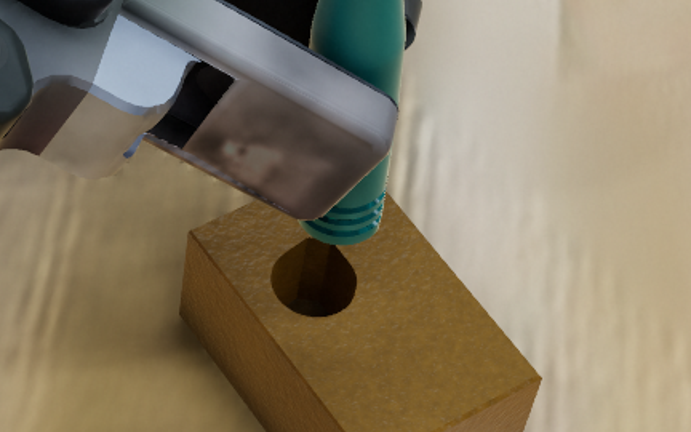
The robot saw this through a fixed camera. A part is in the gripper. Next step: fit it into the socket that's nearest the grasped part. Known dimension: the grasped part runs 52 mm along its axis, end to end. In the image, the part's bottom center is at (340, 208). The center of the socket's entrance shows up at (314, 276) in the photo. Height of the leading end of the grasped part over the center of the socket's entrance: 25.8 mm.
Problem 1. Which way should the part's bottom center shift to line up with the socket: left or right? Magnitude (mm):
Left, 1.7 mm
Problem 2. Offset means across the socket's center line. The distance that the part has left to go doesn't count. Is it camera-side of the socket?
Yes.
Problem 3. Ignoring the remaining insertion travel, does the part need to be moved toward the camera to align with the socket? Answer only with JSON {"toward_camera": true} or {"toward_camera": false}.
{"toward_camera": false}
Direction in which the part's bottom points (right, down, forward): [-0.06, 0.61, 0.79]
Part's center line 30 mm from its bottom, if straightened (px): (369, 60)
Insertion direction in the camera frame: [-0.12, 0.60, 0.79]
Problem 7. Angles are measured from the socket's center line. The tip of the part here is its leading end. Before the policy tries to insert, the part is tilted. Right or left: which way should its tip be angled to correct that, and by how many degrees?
Left, 3 degrees
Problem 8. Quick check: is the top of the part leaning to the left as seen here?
Yes.
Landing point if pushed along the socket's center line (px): (318, 318)
